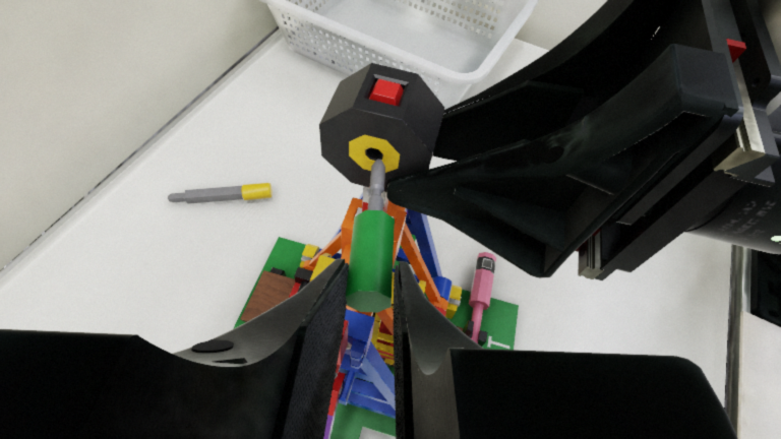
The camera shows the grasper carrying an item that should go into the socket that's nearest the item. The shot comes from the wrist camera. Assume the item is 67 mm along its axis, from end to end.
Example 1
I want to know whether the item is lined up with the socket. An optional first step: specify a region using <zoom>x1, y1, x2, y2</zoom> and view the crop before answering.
<zoom>320, 130, 430, 240</zoom>
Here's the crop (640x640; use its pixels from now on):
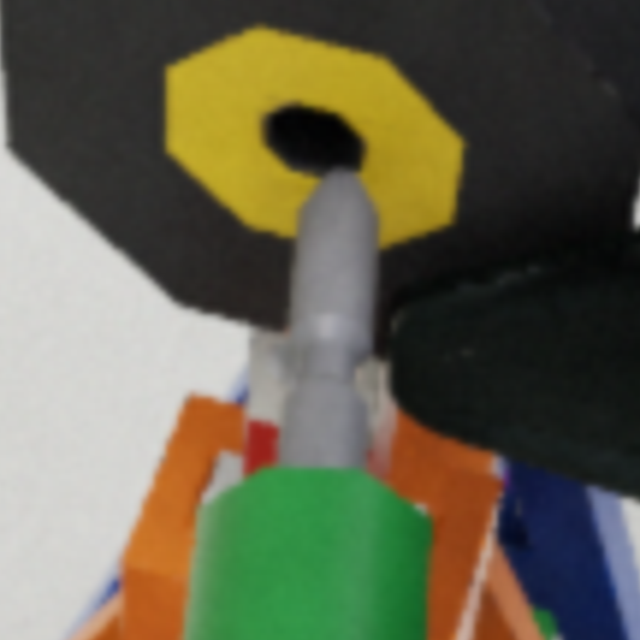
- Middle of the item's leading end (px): (341, 181)
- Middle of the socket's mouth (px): (312, 145)
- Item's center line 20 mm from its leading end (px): (326, 385)
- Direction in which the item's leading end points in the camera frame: [0.04, -0.78, 0.62]
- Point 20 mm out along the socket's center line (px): (236, 357)
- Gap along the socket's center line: 1 mm
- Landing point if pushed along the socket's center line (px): (346, 167)
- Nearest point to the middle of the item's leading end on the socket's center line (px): (307, 159)
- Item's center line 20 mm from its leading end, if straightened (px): (267, 395)
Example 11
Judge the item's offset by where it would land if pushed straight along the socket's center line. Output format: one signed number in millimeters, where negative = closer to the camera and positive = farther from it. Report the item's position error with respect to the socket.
1
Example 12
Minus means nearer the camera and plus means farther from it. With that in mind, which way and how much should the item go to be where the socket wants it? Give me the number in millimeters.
-1 mm
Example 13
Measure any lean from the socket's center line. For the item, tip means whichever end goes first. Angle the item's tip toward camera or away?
toward
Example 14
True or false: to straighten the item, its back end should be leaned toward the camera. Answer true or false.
false
